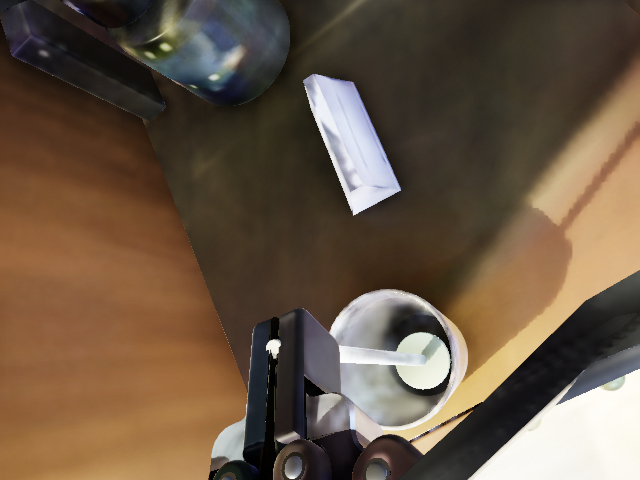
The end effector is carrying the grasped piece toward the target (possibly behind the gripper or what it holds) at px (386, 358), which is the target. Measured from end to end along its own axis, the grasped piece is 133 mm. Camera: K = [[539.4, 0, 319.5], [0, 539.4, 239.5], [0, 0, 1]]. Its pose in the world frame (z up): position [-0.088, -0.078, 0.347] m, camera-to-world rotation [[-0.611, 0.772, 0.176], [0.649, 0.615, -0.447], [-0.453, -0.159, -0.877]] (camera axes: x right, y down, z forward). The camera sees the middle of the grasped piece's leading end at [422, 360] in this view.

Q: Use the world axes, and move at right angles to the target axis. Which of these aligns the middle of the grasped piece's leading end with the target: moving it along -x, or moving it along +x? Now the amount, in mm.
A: 12.6 mm +x
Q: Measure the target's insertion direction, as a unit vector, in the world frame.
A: [0.00, 0.00, -1.00]
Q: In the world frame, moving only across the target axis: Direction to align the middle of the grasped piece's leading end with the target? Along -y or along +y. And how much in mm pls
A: 14.3 mm -y
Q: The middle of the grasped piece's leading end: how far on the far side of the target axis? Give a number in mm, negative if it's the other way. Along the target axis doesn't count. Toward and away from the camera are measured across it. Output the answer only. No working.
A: -18.8
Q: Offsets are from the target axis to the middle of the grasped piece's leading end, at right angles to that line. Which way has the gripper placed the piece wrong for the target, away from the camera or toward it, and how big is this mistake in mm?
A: Toward the camera, 18.8 mm.
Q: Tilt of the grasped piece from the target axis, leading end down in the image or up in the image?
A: down
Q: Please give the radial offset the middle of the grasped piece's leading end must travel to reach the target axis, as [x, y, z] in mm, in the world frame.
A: [12.6, -14.3, 0.0]
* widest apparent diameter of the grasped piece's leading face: 57 px
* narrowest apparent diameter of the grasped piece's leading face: 53 px
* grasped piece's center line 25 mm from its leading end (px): [406, 359]
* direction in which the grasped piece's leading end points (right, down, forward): [0.45, 0.21, 0.87]
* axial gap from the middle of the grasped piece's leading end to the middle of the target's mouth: 3.4 mm
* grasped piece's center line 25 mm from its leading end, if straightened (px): [406, 362]
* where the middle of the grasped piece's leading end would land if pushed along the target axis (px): [424, 360]
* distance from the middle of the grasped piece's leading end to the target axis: 19.0 mm
